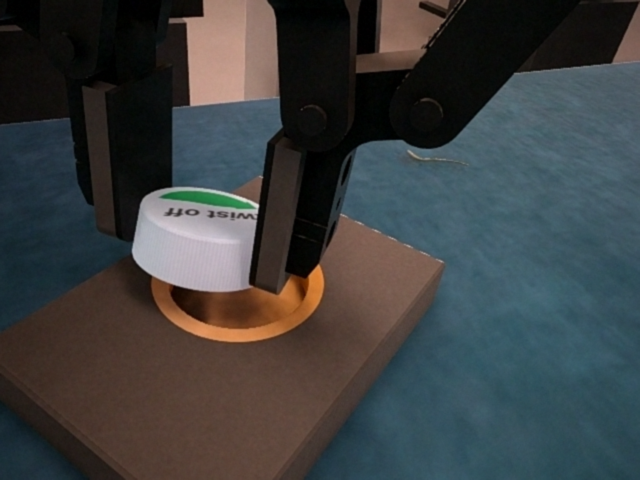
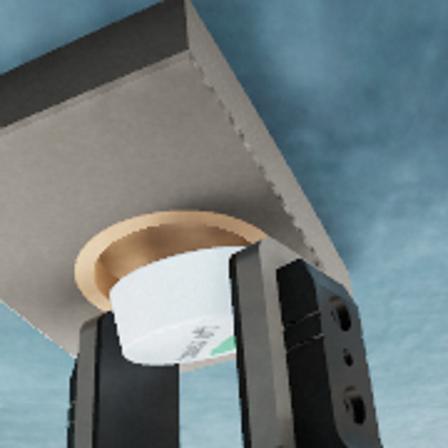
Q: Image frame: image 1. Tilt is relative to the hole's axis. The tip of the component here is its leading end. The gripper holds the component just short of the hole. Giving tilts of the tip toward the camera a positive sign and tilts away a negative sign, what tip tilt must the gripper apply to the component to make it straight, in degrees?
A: -14.2°

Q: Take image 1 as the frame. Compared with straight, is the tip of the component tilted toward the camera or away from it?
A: The tip is tilted 14.2° toward the camera.

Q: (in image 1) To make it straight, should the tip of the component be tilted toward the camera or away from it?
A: The tip should be tilted 14.2° away from the camera.

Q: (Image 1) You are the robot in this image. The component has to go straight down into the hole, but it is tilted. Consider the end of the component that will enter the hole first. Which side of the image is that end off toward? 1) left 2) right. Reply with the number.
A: 1

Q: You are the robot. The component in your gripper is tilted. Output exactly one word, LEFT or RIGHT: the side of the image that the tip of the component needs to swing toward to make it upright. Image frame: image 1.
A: RIGHT

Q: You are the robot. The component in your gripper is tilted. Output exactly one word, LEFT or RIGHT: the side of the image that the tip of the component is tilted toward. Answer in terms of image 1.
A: LEFT

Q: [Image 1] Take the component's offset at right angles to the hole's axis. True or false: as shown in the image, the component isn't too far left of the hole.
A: False

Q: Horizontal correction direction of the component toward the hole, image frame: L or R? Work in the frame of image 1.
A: R

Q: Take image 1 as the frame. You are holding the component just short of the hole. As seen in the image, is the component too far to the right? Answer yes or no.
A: No
